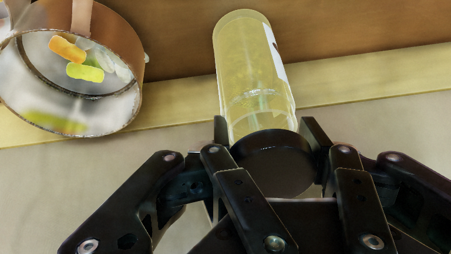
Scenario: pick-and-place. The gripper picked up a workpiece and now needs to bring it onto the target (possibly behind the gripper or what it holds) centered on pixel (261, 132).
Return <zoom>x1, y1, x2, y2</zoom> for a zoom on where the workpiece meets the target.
<zoom>220, 80, 370, 230</zoom>
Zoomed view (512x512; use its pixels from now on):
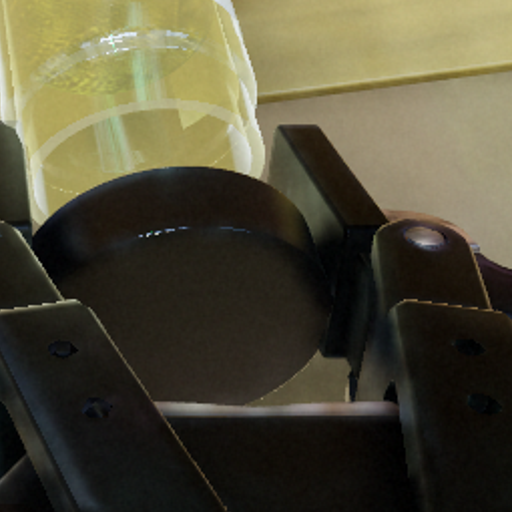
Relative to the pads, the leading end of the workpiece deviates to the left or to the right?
left
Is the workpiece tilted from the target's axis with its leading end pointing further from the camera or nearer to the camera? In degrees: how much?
further, 11°
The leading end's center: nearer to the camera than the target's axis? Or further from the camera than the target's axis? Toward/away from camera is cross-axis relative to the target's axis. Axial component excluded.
further
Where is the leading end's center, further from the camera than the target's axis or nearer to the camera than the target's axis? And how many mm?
further, 2.9 mm
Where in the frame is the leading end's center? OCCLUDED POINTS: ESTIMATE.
(164, 273)
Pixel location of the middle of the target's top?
(142, 179)
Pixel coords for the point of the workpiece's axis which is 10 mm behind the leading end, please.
(175, 326)
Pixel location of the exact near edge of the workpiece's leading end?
(142, 169)
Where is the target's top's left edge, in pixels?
(22, 203)
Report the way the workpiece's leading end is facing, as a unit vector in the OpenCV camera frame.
[-0.06, -0.67, 0.74]
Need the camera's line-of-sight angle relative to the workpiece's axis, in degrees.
50°
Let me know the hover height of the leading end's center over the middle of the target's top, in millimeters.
15.6 mm
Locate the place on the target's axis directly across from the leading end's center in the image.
(160, 264)
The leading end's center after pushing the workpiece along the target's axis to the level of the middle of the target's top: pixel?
(146, 188)
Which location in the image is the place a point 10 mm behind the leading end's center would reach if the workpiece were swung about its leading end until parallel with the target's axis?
(176, 333)
